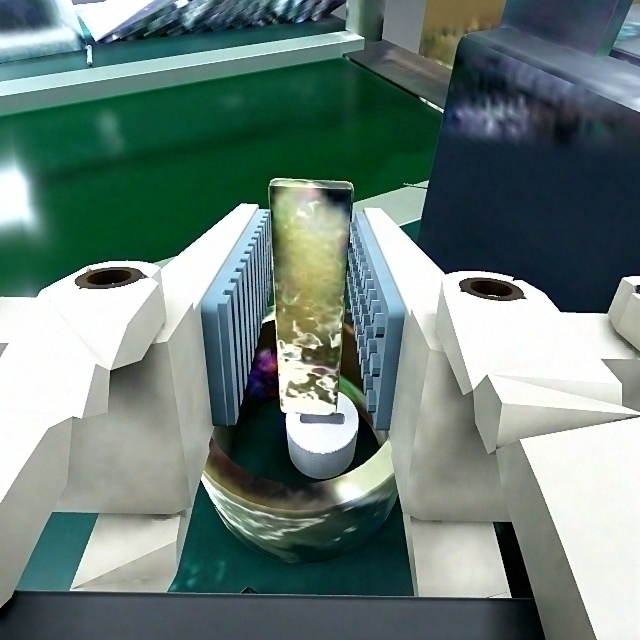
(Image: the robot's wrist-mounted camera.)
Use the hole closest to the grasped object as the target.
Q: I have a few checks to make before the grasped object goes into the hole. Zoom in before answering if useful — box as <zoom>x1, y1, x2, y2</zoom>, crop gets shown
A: <zoom>80, 190, 470, 580</zoom>
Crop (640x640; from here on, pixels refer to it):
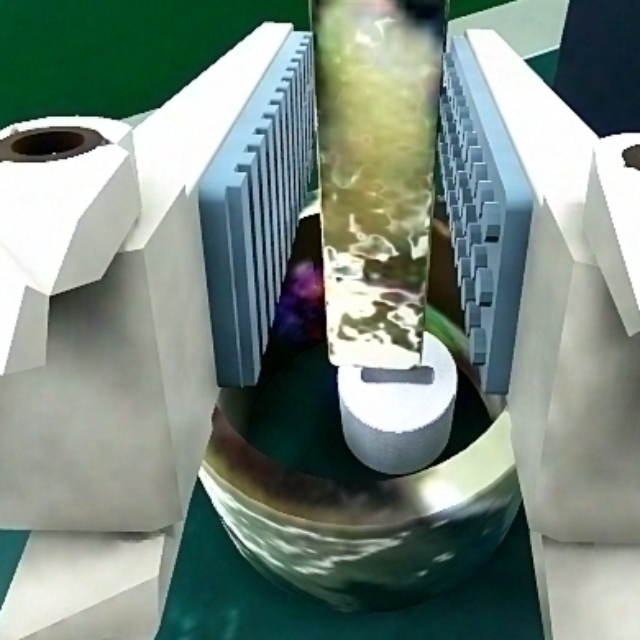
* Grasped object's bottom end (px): (375, 361)
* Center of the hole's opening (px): (397, 374)
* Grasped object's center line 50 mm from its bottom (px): (377, 169)
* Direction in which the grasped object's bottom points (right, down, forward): [-0.02, 0.77, 0.64]
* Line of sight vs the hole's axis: 29°
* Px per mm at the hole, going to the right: 3.7
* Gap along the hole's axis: 40.2 mm
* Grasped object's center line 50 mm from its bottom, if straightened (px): (370, 198)
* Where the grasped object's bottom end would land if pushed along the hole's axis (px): (377, 443)
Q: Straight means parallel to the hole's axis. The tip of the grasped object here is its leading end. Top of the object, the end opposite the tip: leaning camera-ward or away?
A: Away
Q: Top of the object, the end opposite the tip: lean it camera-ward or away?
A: Camera-ward
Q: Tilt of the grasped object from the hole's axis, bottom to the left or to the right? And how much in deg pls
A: Left, 1°
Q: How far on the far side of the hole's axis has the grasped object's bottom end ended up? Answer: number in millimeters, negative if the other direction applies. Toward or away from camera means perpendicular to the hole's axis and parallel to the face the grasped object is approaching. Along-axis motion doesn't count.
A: -19.6
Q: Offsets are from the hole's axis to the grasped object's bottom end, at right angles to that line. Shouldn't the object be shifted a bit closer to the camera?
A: No
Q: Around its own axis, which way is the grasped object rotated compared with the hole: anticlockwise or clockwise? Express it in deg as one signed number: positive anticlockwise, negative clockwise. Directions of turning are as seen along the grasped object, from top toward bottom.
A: -2
